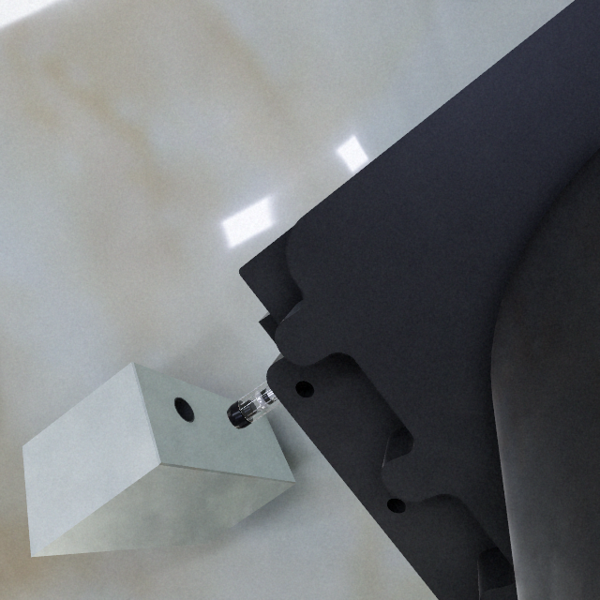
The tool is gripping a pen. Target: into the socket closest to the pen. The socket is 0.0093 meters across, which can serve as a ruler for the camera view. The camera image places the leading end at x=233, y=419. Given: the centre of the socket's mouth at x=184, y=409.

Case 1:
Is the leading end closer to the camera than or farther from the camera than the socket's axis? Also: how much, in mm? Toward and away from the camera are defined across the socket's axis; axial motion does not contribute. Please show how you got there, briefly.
Leading end at x=233, y=419, socket at x=184, y=409
Gap along the axis ≈ 16.7 mm
Pushed straight in, it lands at x=194, y=447
Its miss has a component of 13.4 px closer to the camera
Scale that way ≈ 1.47 px/mm
Offset = 13.4 / 1.47 = 9.1 mm
Final answer: 9.1 mm closer
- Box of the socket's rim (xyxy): [175, 398, 193, 421]
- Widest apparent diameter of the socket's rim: 26 px
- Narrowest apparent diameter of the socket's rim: 13 px
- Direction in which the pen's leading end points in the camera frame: [-0.81, 0.57, 0.11]
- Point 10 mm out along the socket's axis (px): x=206, y=393
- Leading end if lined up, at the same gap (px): x=221, y=382
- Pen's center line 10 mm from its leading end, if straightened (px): x=257, y=402
